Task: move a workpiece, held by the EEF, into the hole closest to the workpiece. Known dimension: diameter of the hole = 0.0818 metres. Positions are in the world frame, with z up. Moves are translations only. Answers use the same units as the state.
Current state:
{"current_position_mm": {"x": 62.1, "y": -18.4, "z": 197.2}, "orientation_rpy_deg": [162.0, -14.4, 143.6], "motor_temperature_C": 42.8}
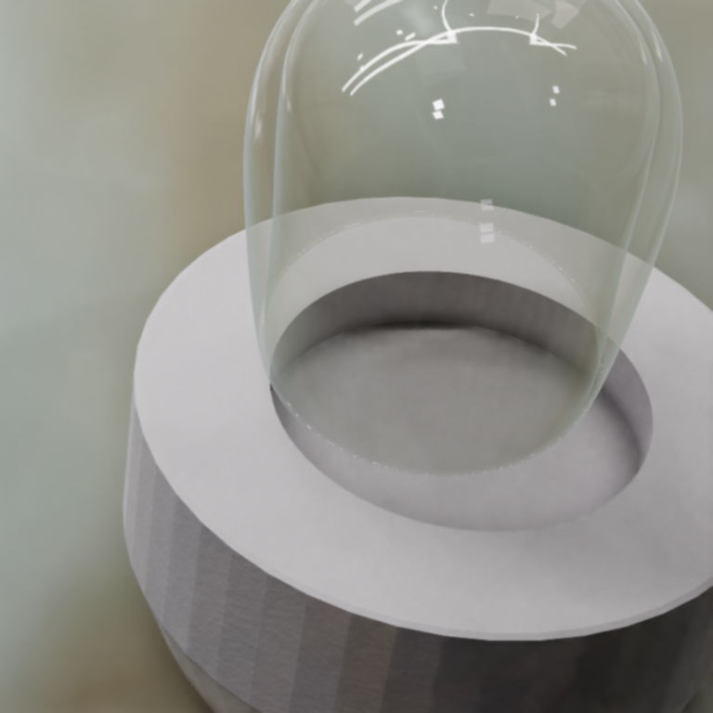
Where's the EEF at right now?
{"x": 62.1, "y": -18.4, "z": 197.2}

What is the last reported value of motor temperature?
42.8 C

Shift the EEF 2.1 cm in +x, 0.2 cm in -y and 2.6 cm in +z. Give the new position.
{"x": 83.1, "y": -20.4, "z": 223.2}
